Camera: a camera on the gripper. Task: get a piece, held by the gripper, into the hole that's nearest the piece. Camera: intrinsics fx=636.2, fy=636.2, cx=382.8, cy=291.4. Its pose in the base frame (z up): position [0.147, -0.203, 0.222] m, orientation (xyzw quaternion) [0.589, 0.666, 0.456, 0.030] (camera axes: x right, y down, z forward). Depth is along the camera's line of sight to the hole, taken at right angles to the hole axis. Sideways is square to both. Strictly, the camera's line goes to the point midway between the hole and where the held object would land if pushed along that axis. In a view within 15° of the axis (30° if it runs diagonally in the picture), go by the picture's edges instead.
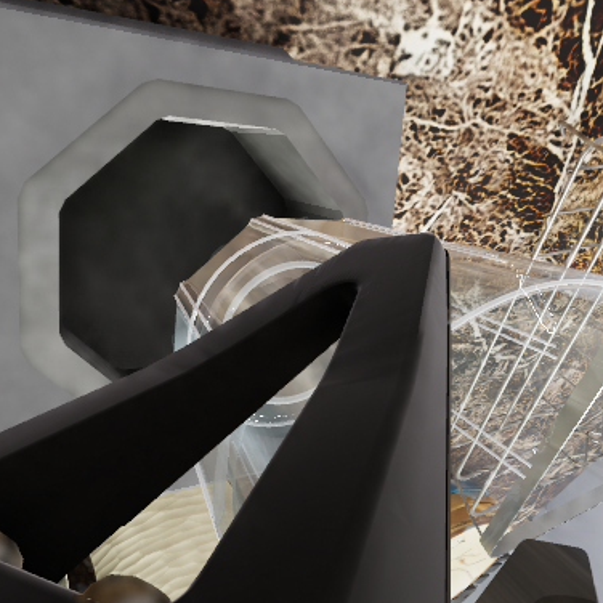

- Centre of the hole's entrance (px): [218, 271]
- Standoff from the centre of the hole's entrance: 4.8 mm

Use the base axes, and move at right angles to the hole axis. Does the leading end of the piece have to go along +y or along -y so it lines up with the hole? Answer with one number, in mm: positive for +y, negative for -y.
-18.1
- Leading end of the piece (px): [291, 331]
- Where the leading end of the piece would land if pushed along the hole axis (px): [283, 327]

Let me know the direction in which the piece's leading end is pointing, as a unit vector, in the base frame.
[0.39, 0.08, -0.92]

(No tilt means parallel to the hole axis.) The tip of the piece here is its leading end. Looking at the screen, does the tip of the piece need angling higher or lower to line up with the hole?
Lower

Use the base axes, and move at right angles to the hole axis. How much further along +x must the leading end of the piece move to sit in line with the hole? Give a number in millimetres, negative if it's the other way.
-15.5

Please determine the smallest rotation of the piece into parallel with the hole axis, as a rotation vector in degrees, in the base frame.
[-4, -5, -2]

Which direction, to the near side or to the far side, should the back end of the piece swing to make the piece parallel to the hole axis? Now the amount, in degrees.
Far side, 1 degree
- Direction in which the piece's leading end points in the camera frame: [-0.51, -0.30, 0.80]

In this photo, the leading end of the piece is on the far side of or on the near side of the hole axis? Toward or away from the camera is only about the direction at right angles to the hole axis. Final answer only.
Far side
